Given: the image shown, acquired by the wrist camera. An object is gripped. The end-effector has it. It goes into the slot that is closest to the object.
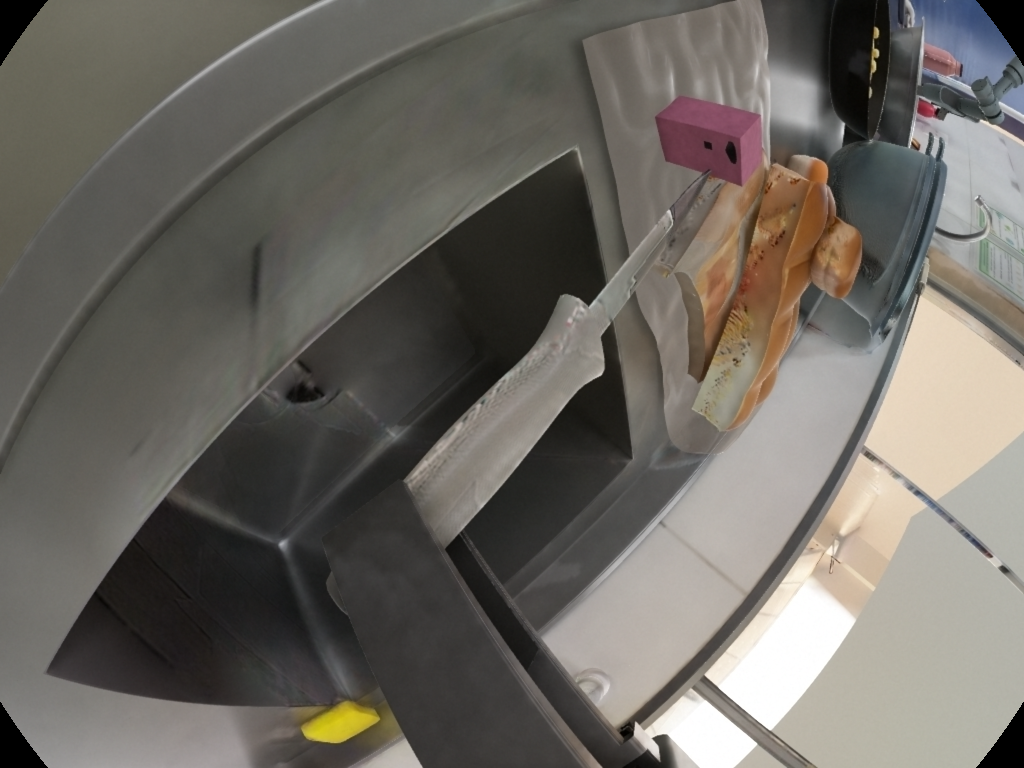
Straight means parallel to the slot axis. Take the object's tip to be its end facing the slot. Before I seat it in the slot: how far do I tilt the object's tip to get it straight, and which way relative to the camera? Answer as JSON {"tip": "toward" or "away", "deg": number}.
{"tip": "toward", "deg": 15}
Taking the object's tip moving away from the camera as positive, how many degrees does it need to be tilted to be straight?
-15°
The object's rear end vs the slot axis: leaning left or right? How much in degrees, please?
right, 1 deg
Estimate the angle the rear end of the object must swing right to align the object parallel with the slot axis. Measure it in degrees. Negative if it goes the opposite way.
-1
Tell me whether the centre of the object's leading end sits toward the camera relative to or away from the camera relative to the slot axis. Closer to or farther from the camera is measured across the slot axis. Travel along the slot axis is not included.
away
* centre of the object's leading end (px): (709, 171)
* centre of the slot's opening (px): (730, 152)
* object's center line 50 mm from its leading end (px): (677, 210)
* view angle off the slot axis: 42 deg
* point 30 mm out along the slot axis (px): (707, 178)
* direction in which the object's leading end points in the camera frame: [0.62, -0.71, 0.32]
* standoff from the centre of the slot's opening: 0.020 m
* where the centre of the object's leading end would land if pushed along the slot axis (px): (725, 154)
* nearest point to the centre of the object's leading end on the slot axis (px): (715, 169)
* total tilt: 15 deg
